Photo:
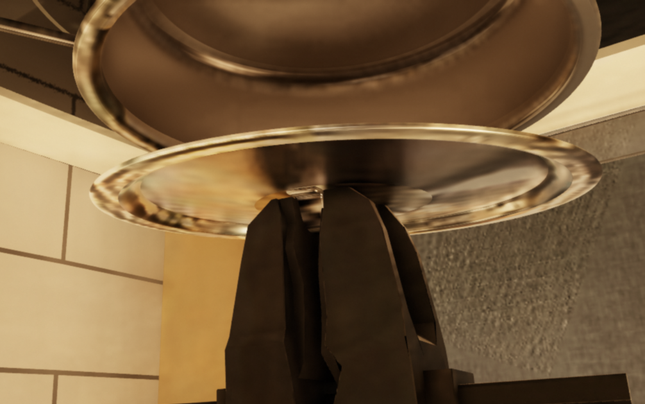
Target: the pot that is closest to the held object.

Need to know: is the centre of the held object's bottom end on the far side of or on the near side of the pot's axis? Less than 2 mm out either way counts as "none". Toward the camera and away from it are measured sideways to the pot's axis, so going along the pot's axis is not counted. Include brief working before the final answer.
Leading end at (342, 188), pot at (336, 95)
Gap along the axis ≈ 15.3 mm
Pushed straight on, it lands at (338, 122)
Its miss has a component of 26.6 px to the far side
Scale that way ≈ 2.14 px/mm
Offset = 26.6 / 2.14 = 12.4 mm
=> Far side
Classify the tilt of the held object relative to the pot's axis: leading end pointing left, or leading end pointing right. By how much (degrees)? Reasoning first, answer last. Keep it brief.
Leading end at (342, 188)
10 mm back along its center line: (344, 236)
If it were straight, that would be at (345, 235)
The difference has a component of 1.1 px left
At about 4.88 px/mm, that's 1.1 / 4.88 = 0.2 mm
Its rear end leans asin(0.2 / 10) = 1° that way, so its leading end points right
=> Right, 1 degree
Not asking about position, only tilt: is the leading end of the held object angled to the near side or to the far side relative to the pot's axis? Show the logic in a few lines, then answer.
If it were straight, the held object would be seen about 71° from end-on
It's seen about 77° from end-on
Its rear end leans 77 - 71 = 6° to the far side, so its leading end points to the near side
=> Near side
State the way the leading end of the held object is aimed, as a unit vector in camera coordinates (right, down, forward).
[-0.03, -0.98, 0.20]
